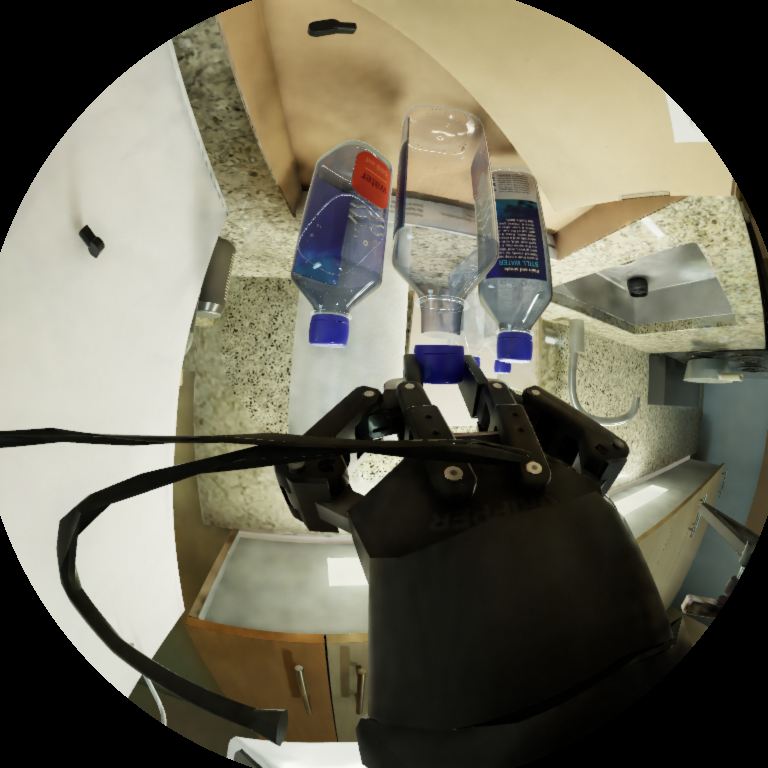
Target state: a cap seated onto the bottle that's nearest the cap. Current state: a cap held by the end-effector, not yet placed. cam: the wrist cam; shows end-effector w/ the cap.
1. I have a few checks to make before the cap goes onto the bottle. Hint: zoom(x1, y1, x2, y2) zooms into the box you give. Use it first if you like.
zoom(400, 310, 500, 410)
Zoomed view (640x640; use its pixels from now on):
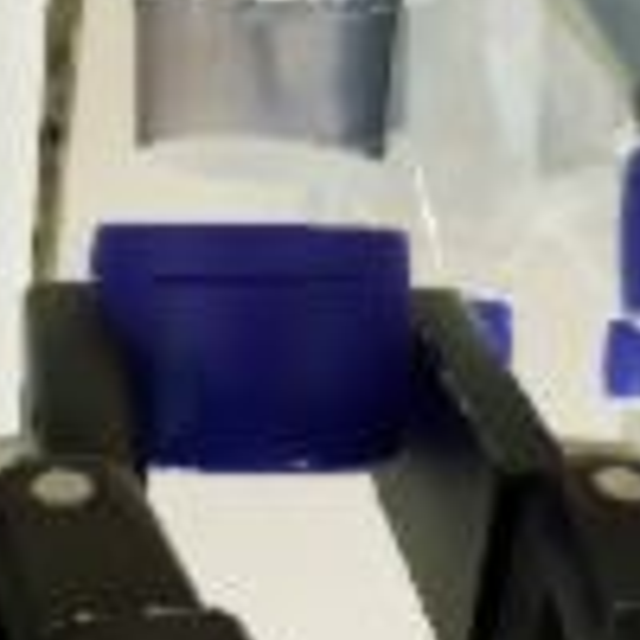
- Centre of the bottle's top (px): [259, 162]
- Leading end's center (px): [250, 224]
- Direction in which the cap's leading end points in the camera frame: [0.00, -0.99, -0.13]
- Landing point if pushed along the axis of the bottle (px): [253, 165]
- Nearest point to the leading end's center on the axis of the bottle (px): [256, 222]

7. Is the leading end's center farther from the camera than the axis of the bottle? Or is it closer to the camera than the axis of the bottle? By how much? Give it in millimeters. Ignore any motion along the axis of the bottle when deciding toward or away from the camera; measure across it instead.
Hard to tell from this view: probably between 10.0 mm closer and 5.0 mm farther. A closer look or another angle would help.

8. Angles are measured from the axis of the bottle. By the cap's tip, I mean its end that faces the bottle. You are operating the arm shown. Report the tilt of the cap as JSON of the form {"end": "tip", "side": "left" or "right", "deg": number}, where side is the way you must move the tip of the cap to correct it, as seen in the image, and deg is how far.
{"end": "tip", "side": "right", "deg": 3}

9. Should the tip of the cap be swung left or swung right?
It should be swung right.

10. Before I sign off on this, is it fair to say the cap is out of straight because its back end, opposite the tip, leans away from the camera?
Yes

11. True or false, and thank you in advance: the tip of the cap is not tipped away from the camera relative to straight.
True
